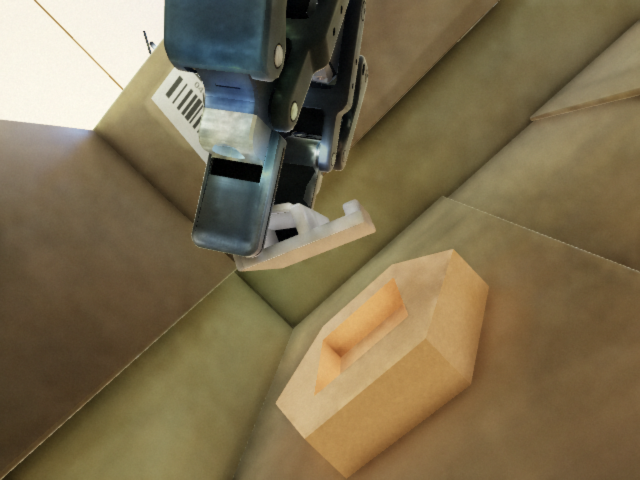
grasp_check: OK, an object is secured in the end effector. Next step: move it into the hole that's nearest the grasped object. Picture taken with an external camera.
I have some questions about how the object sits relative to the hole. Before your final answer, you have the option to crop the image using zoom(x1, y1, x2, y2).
zoom(140, 60, 530, 450)
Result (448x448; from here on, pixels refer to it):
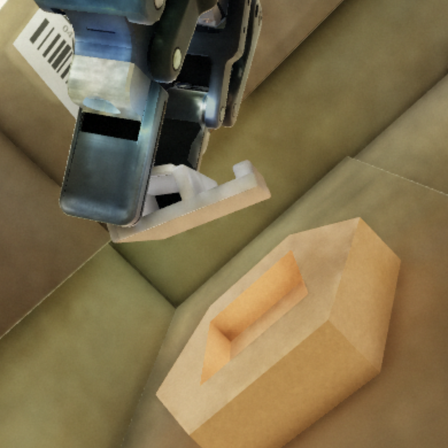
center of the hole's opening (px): (250, 310)
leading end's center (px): (201, 217)
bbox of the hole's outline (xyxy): [199, 249, 308, 386]
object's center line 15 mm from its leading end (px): (185, 172)
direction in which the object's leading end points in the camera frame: [0.34, 0.93, -0.12]
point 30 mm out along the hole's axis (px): (188, 247)
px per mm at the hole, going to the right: 3.0
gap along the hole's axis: 35 mm
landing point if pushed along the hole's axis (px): (280, 297)
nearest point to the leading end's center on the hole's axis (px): (177, 237)
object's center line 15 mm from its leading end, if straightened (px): (167, 182)
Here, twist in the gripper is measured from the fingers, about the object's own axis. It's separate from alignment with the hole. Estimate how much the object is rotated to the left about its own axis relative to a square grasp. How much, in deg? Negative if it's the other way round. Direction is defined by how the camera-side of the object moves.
-0.7
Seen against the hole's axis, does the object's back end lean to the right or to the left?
right
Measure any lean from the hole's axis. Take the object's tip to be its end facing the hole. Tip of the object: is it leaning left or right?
Left.
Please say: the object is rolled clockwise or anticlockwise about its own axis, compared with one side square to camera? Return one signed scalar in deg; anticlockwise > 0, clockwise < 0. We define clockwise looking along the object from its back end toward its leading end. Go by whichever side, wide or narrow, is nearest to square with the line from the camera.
-12.0
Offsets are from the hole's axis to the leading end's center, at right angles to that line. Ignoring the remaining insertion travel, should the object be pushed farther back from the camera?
Yes.
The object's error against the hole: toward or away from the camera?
Toward
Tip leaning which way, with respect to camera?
Toward the camera.
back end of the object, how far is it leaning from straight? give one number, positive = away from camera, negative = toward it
+10.7°
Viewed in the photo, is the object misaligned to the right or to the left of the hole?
Right
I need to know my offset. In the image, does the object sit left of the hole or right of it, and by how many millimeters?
Right of it, 10 mm
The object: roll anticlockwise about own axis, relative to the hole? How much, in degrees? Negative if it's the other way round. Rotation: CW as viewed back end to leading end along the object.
0.3
